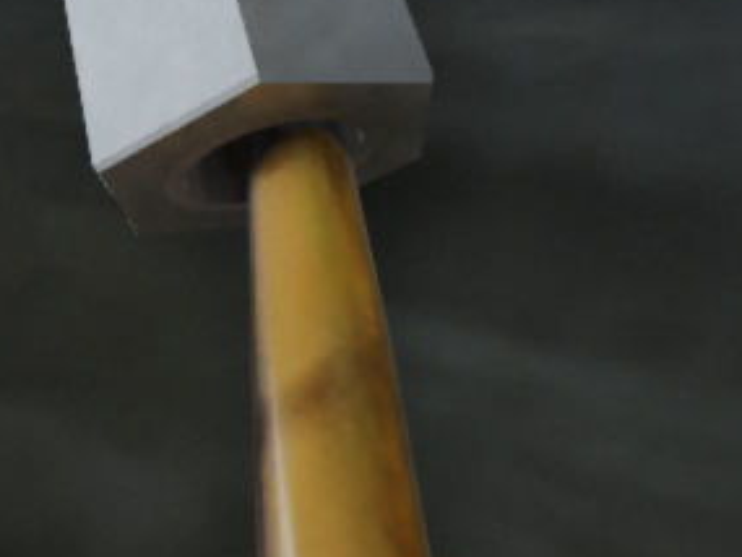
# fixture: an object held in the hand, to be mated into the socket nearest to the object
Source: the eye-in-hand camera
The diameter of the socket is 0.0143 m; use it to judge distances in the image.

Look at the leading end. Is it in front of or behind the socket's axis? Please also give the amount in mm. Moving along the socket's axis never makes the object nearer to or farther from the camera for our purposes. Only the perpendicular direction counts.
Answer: in front, 3.7 mm
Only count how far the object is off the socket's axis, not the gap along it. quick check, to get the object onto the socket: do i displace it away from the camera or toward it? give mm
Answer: away from the camera, 3.7 mm
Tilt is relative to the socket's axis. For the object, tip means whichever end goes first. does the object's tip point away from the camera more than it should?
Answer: yes
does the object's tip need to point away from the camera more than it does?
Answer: no
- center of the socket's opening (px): [275, 164]
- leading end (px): [299, 155]
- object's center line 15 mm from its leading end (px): [319, 340]
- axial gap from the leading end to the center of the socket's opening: 1.3 mm
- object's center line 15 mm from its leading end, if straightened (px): [358, 359]
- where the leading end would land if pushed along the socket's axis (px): [294, 139]
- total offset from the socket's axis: 4.1 mm
